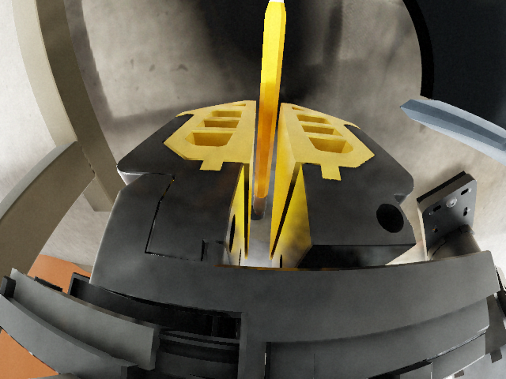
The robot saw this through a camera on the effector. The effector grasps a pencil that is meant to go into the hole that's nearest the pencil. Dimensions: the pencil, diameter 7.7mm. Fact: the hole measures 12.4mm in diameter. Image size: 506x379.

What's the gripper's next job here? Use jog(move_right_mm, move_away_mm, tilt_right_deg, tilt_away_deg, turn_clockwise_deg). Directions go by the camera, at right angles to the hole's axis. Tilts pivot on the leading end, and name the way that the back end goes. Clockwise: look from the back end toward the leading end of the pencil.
jog(-2.5, -0.9, 3, 3, 0)
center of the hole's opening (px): x=254, y=212
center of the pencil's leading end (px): x=259, y=212
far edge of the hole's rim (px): x=256, y=205
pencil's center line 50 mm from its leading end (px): x=265, y=140
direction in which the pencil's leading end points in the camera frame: [-0.04, 0.74, 0.68]
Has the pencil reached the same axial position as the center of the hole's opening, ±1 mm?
yes
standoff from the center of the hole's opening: 0.2 mm
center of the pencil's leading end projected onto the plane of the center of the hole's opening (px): x=258, y=212
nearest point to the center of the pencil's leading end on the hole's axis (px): x=254, y=212
